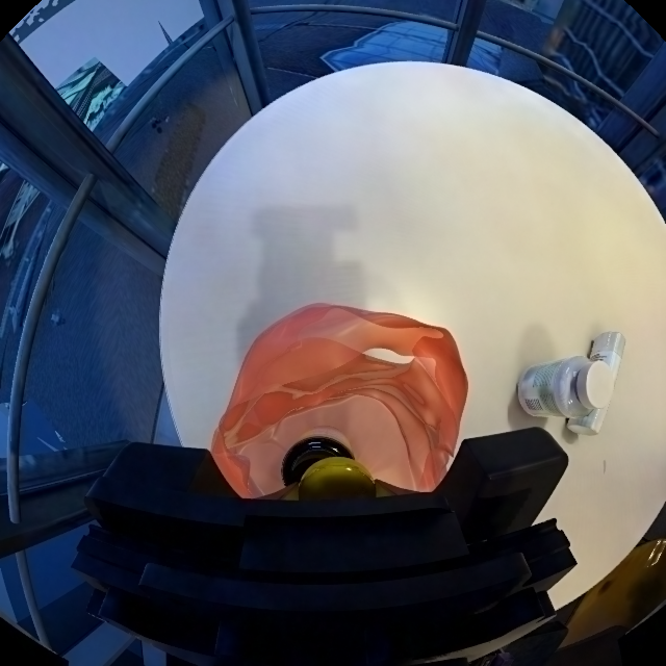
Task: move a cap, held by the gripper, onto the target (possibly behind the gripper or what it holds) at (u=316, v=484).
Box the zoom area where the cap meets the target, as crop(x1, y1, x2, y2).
crop(260, 410, 410, 560)
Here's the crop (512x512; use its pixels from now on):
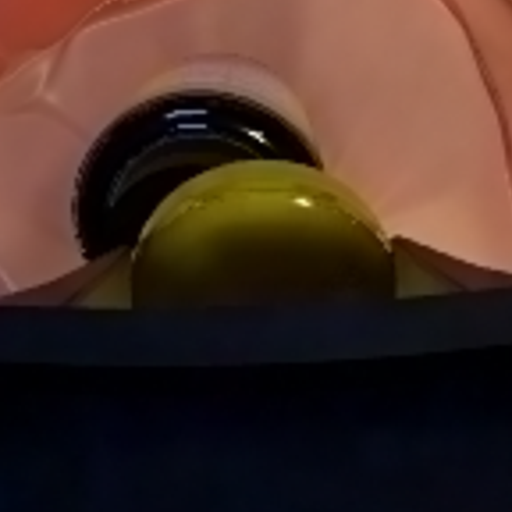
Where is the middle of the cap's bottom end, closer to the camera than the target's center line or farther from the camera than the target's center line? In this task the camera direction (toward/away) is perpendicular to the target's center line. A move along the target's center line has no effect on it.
Closer
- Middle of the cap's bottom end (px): (263, 277)
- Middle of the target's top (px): (193, 253)
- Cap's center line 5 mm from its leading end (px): (263, 291)
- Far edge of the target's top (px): (184, 338)
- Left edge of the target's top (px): (99, 241)
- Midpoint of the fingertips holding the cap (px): (255, 265)
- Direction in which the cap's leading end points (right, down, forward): [0.00, 0.07, 1.00]
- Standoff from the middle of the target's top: 13.2 mm
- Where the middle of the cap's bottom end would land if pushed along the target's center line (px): (262, 253)
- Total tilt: 7.7°
